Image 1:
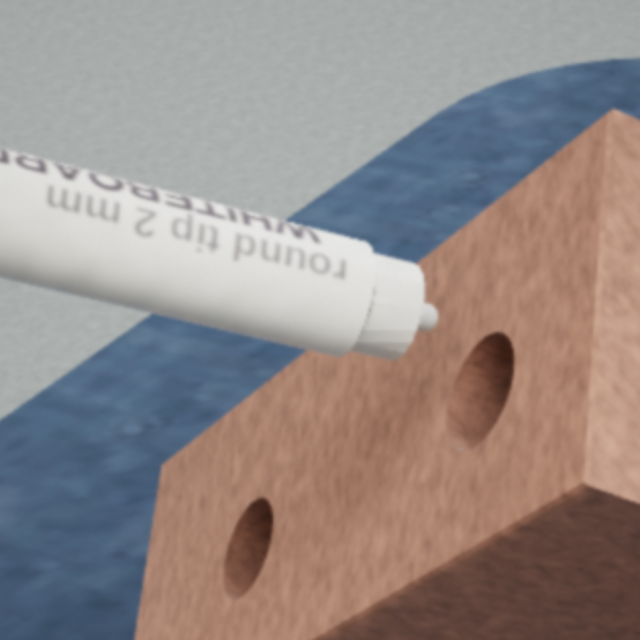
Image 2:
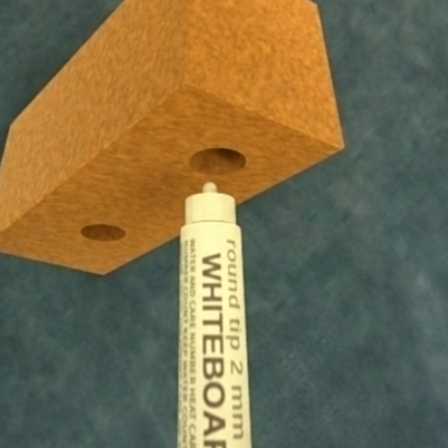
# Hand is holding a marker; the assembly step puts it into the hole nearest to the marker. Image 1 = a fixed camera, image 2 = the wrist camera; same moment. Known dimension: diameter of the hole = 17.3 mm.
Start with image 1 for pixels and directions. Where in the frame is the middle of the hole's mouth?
[480, 391]

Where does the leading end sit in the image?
[437, 320]

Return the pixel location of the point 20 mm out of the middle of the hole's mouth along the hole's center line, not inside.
[355, 345]

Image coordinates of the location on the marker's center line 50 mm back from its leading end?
[90, 235]

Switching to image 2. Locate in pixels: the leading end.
[209, 182]

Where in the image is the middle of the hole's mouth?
[217, 161]

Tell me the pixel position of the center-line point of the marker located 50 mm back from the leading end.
[213, 393]

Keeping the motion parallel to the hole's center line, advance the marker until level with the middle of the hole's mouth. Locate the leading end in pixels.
[209, 151]

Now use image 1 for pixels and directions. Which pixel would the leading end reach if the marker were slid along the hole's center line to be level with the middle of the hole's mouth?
[497, 343]

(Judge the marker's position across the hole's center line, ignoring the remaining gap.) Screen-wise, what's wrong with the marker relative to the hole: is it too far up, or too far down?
It's too far up on the screen.

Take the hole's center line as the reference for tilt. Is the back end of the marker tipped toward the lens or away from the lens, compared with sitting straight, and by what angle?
Away from the lens, 2°

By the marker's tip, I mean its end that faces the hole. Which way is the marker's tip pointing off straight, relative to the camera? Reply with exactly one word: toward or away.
toward

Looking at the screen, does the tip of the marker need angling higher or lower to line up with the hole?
Lower

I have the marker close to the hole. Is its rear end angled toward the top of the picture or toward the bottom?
Bottom
